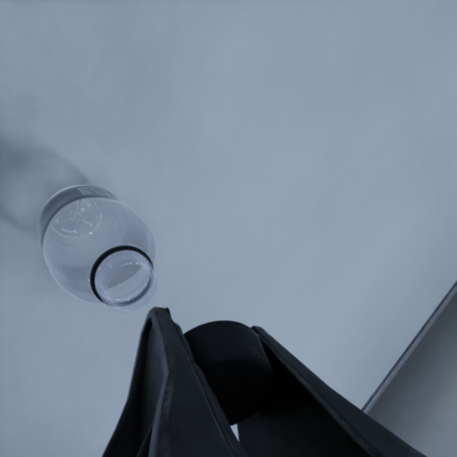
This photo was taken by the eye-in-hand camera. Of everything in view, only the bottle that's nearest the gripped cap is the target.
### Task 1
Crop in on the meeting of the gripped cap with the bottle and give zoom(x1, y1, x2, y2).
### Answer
zoom(50, 200, 290, 440)
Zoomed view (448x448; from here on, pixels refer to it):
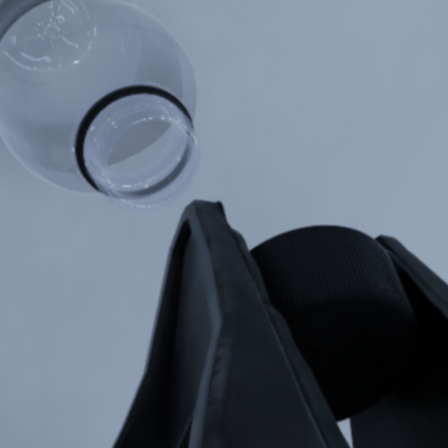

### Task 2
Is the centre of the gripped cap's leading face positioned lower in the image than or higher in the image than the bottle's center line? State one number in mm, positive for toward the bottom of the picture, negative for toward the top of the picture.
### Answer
-4.9

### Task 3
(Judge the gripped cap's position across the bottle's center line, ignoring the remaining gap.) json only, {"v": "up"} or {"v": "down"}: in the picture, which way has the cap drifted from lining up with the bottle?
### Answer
{"v": "up"}

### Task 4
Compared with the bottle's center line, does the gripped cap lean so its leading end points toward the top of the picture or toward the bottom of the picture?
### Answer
Up

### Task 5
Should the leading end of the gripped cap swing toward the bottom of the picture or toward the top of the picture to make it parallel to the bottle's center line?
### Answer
Down

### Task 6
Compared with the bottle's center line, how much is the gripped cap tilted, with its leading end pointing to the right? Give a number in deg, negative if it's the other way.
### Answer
13

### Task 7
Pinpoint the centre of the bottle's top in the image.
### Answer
(152, 163)

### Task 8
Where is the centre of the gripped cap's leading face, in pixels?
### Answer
(306, 295)

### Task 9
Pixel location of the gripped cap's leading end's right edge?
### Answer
(392, 285)

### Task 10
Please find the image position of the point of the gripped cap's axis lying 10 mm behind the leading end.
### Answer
(320, 344)

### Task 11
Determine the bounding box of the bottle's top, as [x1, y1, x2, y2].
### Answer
[101, 115, 201, 211]

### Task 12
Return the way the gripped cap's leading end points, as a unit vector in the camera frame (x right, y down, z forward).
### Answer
[-0.26, -0.48, 0.84]

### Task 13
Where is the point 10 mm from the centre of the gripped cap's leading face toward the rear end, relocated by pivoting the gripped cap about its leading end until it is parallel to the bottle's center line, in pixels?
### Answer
(335, 329)

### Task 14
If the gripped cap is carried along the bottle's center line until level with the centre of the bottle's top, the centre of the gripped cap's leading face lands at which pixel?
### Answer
(168, 141)
